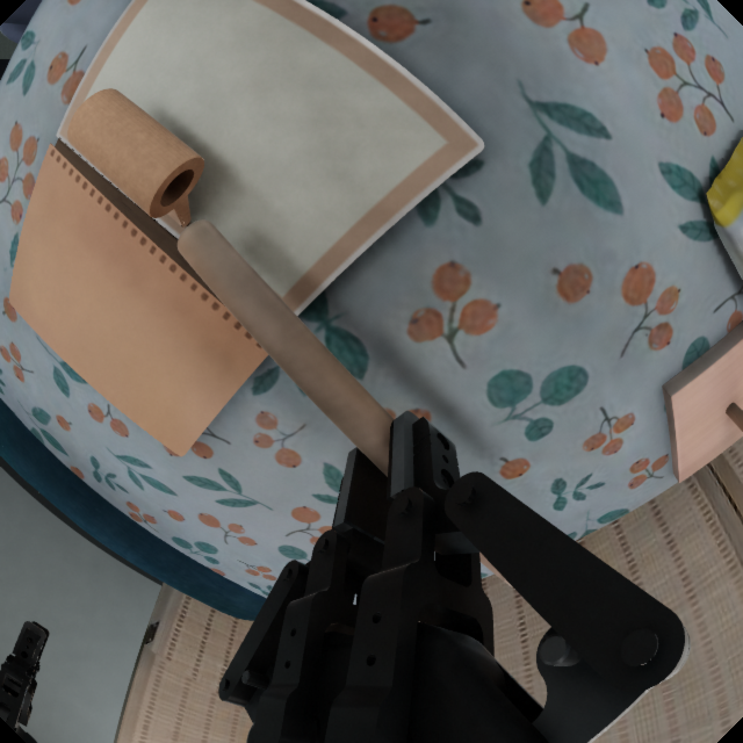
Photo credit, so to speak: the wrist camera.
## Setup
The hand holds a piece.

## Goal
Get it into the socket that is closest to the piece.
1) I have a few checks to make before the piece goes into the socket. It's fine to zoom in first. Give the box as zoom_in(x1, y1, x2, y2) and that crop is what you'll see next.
zoom_in(80, 170, 330, 420)
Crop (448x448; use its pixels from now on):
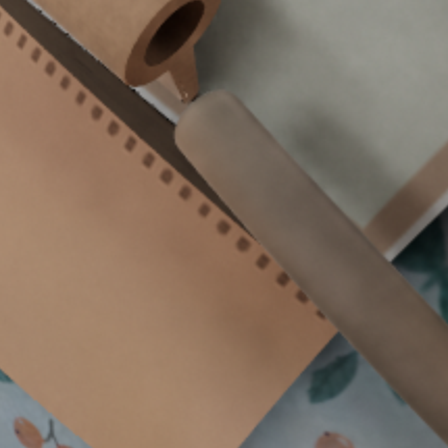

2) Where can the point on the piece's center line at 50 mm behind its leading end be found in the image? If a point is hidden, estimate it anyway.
(342, 273)

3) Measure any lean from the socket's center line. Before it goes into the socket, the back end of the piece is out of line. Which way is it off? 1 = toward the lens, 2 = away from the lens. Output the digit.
1

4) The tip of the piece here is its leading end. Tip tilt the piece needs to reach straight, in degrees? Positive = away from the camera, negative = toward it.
-15°

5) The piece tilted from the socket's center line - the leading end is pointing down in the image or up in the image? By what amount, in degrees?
up, 6°

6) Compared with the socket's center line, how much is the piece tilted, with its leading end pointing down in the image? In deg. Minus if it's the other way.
-6

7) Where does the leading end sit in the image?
(197, 110)

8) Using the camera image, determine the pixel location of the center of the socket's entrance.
(174, 33)

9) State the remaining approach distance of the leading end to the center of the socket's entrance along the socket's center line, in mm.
19 mm

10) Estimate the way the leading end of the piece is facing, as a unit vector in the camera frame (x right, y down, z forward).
[-0.68, -0.73, -0.10]

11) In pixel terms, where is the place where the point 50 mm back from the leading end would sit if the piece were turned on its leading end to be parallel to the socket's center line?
(365, 254)

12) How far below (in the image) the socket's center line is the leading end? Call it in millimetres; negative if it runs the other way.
9

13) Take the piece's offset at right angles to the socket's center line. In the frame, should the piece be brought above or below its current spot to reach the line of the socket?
Above

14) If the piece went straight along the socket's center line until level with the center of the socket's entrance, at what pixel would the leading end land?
(140, 61)

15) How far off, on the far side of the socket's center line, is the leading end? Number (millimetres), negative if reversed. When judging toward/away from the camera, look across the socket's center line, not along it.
-4
